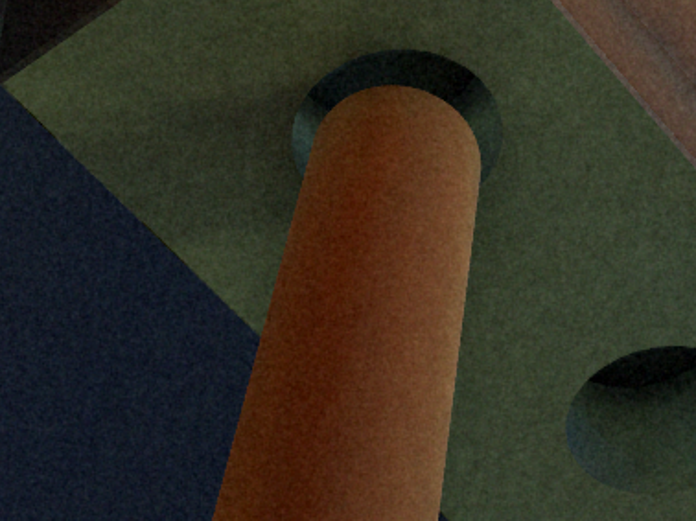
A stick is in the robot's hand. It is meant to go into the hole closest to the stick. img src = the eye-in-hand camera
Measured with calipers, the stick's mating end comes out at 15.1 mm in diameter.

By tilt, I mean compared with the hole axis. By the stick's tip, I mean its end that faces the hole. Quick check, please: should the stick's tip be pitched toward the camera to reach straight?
Yes
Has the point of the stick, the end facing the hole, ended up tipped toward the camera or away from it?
Away from it
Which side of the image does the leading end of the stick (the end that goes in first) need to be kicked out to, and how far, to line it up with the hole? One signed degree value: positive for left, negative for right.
8°
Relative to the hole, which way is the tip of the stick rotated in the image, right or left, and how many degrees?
Right, 8 degrees
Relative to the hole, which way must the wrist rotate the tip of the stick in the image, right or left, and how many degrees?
Left, 8 degrees
